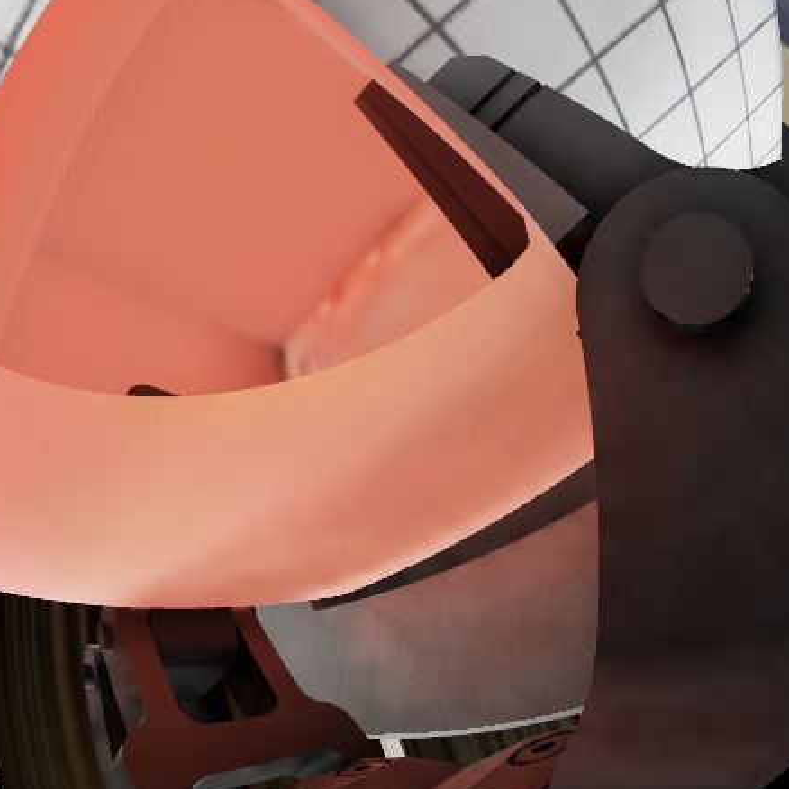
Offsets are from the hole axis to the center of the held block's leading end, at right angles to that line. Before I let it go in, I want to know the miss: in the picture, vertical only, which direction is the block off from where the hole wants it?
Up

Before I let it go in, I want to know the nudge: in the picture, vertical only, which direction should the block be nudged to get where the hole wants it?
Down

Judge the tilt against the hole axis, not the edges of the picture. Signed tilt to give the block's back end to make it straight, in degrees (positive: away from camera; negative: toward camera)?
+2°

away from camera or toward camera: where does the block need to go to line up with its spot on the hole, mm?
away from camera, 4.4 mm

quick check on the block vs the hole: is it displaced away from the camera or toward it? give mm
toward the camera, 4.4 mm

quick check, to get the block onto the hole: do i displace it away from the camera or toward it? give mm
away from the camera, 4.4 mm

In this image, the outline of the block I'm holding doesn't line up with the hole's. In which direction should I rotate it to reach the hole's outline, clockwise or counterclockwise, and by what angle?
Clockwise, 4°.
